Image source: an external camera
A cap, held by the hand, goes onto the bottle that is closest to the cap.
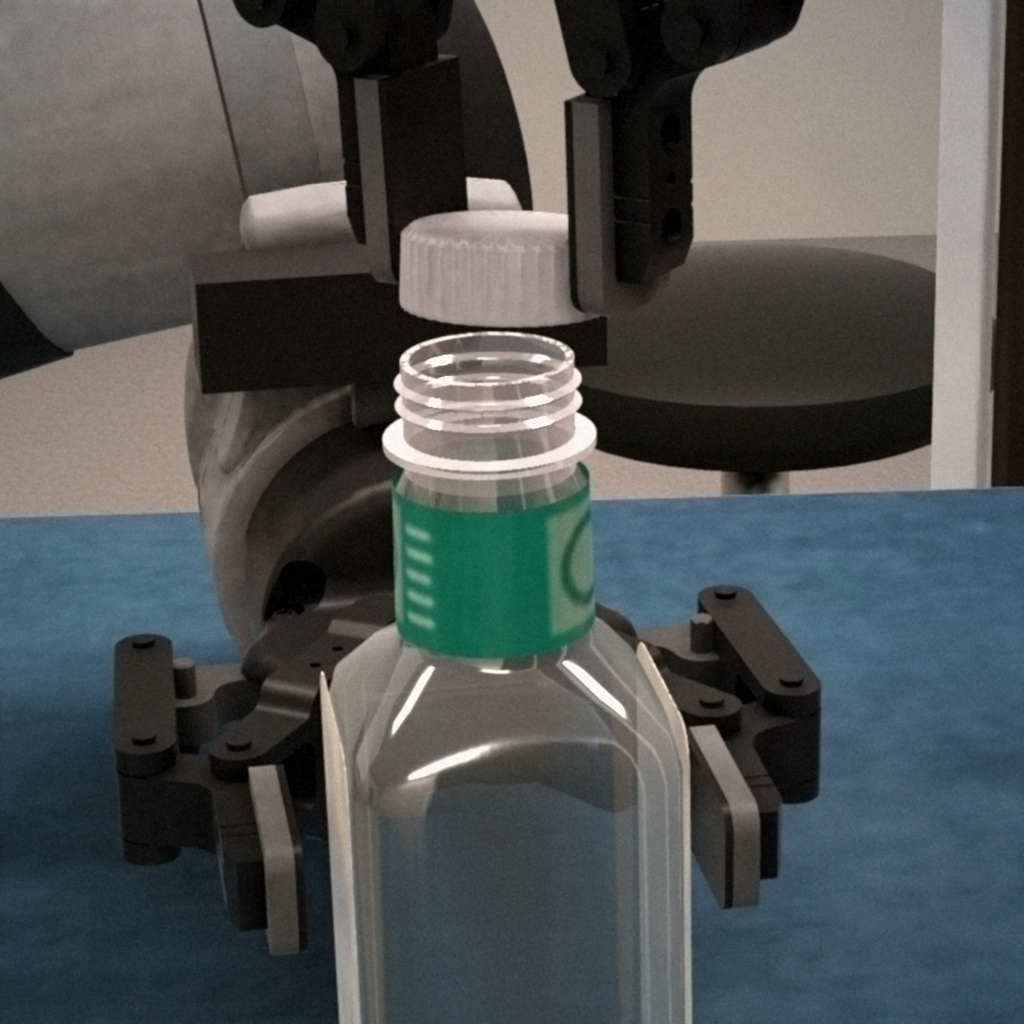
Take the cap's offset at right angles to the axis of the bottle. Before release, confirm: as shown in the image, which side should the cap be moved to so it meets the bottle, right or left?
Left
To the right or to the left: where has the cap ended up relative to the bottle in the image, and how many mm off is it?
To the right, 4 mm
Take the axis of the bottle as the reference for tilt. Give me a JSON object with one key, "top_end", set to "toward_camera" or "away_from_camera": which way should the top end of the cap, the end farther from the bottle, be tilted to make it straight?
{"top_end": "toward_camera"}
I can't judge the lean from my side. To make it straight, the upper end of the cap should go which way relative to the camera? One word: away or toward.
toward
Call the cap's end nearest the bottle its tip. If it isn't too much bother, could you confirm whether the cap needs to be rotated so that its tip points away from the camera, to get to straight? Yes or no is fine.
Yes
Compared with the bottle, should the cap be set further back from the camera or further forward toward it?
Further forward
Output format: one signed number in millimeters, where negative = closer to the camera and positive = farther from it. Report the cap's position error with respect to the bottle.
4
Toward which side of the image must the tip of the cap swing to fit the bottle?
Right
